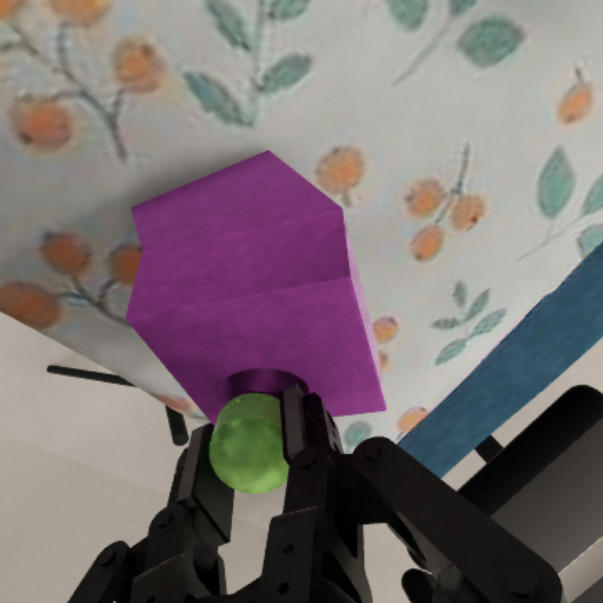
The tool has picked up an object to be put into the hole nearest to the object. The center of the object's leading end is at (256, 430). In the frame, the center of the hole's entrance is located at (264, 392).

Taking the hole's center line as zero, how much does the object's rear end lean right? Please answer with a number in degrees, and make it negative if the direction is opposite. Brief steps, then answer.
Leading end at (256, 430)
10 mm back along its center line: (254, 445)
If it were straight, that would be at (255, 457)
The difference has a component of 2.0 px left
At about 2.86 px/mm, that's 2.0 / 2.86 = 0.7 mm
Its rear end leans asin(0.7 / 10) = 4° that way, so its leading end points right
Answer: -4
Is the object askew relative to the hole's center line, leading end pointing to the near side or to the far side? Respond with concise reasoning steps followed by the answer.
If it were straight, the object would be seen about 64° from end-on
It's seen about 30° from end-on
Its rear end leans 64 - 30 = 34° to the near side, so its leading end points to the far side
Answer: Far side
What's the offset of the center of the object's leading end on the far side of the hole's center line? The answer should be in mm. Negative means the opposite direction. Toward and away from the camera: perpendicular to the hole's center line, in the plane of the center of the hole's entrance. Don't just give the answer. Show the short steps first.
Leading end at (256, 430), hole at (264, 392)
Gap along the axis ≈ 13.3 mm
Pushed straight in, it lands at (258, 398)
Its miss has a component of 5.7 px to the far side
Scale that way ≈ 1.32 px/mm
Offset = 5.7 / 1.32 = 4.3 mm
Answer: 4.3
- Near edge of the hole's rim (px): (265, 368)
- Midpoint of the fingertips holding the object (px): (256, 436)
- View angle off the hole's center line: 60°
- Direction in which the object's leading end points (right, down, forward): [0.08, -0.23, 0.97]
